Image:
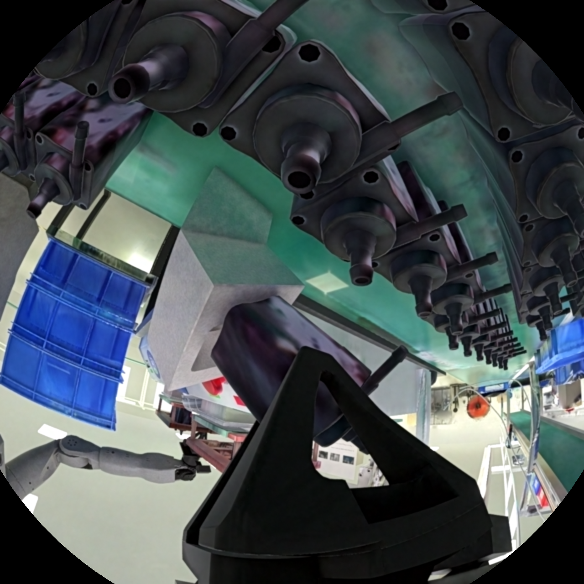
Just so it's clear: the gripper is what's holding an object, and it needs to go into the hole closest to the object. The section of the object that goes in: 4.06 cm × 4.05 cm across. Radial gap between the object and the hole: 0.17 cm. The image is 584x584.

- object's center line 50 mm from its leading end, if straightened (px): [303, 404]
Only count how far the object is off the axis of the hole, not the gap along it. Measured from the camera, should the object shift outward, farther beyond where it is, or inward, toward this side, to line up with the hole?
Outward
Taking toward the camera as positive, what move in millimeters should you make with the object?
-19.3 mm
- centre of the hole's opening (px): [229, 346]
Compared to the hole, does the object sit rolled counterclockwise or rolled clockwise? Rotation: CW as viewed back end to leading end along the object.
counterclockwise
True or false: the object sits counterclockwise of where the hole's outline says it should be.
True.
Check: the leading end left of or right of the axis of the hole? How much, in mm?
right, 13.4 mm
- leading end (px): [244, 325]
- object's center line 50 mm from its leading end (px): [313, 396]
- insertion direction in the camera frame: [-0.60, -0.67, 0.44]
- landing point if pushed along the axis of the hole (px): [241, 320]
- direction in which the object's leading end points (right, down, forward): [-0.69, -0.62, 0.38]
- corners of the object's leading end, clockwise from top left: [229, 304], [281, 293], [255, 339], [207, 359]
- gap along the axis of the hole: 4.0 mm
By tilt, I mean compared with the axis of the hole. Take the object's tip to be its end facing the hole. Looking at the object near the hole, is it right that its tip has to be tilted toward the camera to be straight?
No
